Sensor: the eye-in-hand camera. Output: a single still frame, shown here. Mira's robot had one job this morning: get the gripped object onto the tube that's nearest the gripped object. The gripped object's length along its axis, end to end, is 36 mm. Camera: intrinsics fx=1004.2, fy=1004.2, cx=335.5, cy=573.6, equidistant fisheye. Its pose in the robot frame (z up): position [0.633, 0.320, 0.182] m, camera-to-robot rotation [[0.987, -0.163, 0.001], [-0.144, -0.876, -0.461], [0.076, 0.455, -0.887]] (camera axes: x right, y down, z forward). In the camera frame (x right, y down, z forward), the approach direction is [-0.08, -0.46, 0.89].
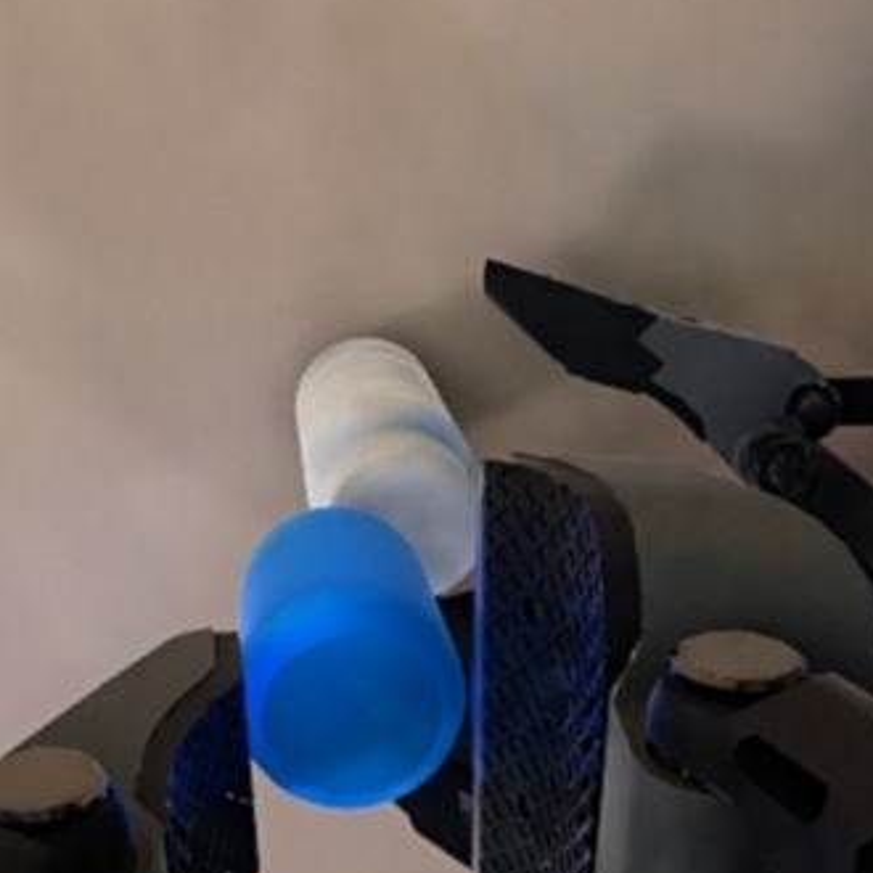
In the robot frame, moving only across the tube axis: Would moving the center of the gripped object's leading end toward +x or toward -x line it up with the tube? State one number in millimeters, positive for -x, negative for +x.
-11.5

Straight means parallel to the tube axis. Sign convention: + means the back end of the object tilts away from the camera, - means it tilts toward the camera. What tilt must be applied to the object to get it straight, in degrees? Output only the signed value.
+8

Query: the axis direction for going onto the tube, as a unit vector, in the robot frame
[0.00, 0.00, -1.00]

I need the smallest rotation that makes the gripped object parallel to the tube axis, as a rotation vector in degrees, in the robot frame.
[8, 0, 0]

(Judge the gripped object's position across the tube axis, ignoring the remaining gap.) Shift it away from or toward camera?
Toward

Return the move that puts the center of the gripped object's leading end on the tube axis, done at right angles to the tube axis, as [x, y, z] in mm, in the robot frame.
[11.5, 4.5, 0.0]
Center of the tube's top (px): [409, 535]
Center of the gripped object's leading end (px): [333, 595]
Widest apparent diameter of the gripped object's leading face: 185 px
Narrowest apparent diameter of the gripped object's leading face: 172 px
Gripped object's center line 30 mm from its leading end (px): [348, 692]
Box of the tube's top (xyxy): [329, 460, 487, 605]
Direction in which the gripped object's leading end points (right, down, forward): [-0.05, -0.32, 0.95]

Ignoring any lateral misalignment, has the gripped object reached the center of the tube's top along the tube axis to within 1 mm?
No
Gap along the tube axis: 5.1 mm
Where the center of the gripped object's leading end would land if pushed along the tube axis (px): [330, 577]
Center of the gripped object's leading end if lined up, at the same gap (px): [414, 551]
